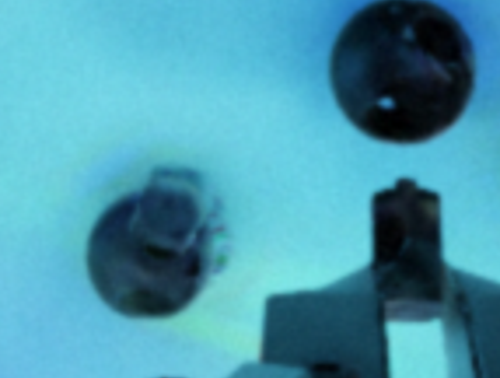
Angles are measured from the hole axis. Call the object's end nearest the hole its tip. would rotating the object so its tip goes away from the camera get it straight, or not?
yes

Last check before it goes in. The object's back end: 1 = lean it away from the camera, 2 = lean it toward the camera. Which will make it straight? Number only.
2

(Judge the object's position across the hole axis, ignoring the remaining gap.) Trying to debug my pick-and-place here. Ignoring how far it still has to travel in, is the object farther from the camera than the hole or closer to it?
Farther
